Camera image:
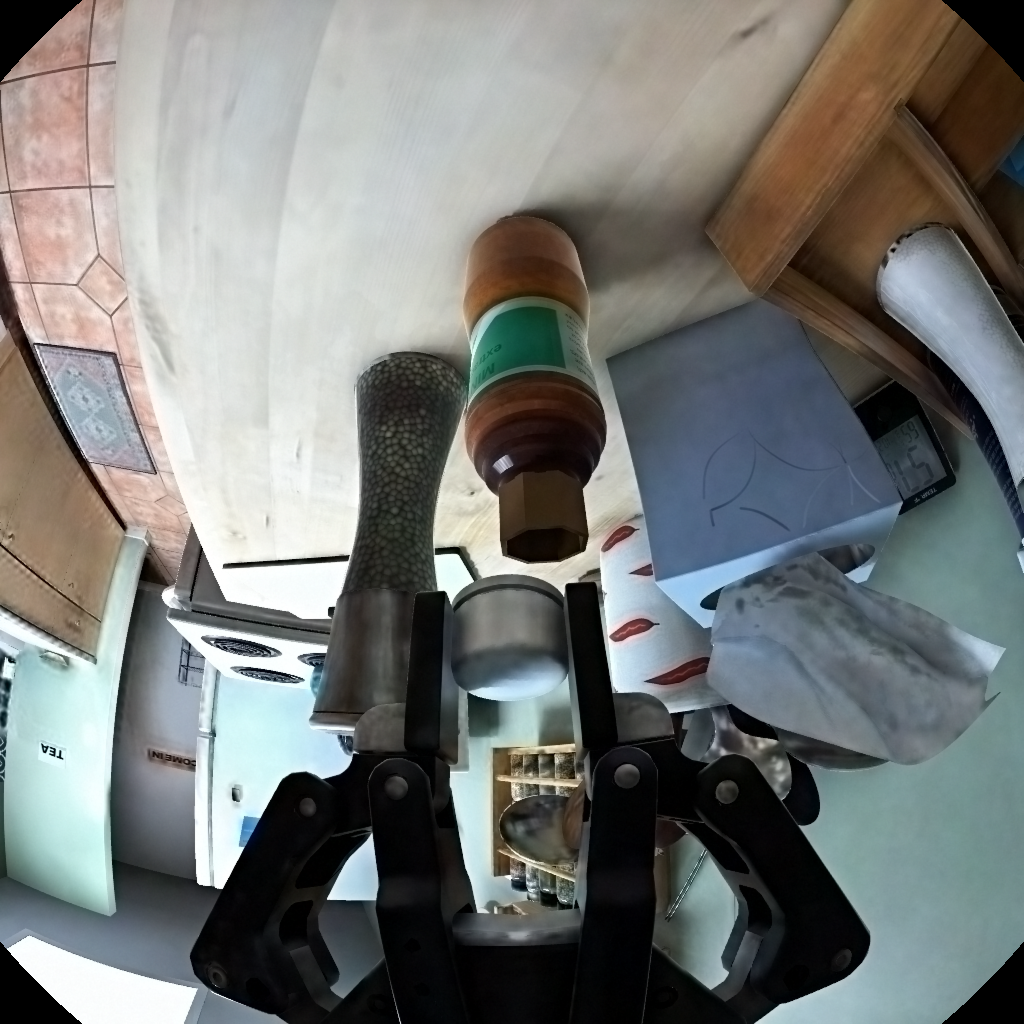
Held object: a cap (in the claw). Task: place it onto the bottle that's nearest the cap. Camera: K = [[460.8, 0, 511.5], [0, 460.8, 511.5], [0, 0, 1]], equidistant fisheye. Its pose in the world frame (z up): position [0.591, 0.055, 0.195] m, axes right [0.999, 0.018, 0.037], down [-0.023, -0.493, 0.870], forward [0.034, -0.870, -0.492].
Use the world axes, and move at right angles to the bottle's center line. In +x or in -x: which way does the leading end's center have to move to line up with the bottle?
+x

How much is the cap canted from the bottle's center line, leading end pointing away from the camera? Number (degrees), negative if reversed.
20

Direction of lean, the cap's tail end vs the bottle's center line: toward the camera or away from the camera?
Toward

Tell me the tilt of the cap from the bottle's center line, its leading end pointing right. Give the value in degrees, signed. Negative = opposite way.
-1

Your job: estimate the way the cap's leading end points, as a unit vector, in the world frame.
[0.01, -0.34, -0.94]

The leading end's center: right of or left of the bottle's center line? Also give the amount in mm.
Left, 10.3 mm

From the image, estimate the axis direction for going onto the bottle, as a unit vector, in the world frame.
[0.00, 0.00, -1.00]

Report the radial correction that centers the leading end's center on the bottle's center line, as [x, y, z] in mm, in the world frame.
[10.0, 3.5, 0.0]

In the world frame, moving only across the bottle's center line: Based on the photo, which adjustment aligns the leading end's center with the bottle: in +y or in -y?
+y

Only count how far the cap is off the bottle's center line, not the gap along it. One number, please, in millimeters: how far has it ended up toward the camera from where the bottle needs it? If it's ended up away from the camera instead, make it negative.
-2.8 mm

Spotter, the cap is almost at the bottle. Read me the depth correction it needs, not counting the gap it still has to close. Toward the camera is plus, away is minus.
+2.8 mm
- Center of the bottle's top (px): (544, 546)
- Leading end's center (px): (508, 611)
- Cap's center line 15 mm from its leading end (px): (510, 661)
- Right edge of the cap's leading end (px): (567, 608)
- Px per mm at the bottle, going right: 3.8
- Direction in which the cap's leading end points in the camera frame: [-0.03, -0.65, 0.76]
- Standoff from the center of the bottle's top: 16.8 mm
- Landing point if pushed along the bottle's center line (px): (506, 552)
